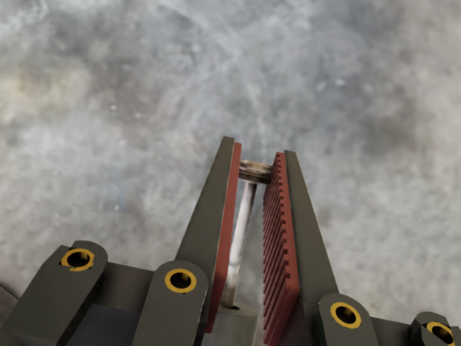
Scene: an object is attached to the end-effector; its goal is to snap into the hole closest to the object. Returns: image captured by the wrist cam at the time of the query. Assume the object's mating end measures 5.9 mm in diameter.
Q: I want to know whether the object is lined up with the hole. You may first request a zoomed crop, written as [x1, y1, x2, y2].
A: [140, 220, 260, 340]
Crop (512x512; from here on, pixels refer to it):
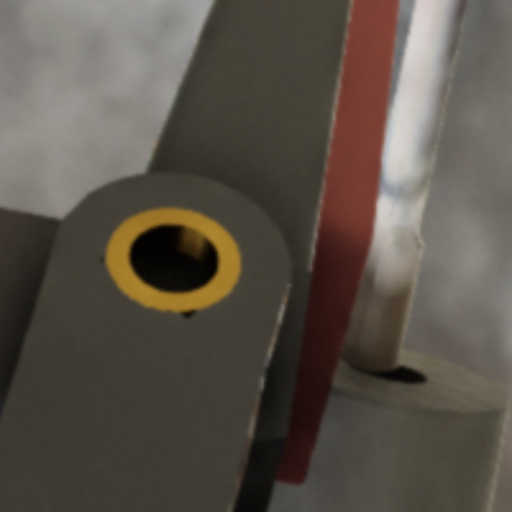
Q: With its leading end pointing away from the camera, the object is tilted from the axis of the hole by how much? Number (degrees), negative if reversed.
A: 7
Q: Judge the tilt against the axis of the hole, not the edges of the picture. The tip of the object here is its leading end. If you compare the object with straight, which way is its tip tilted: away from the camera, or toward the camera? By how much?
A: Away from the camera, 7 degrees
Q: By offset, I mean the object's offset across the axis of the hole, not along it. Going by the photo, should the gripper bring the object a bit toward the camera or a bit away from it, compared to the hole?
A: A bit away from the camera, 4.5 mm.
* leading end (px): [365, 358]
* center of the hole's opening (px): [386, 370]
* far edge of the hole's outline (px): [388, 361]
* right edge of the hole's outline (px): [427, 379]
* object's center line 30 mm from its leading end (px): [435, 31]
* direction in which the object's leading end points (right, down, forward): [-0.21, 0.98, 0.00]
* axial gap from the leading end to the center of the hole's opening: 1.6 mm
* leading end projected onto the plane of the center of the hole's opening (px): [361, 376]
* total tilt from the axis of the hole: 7 degrees
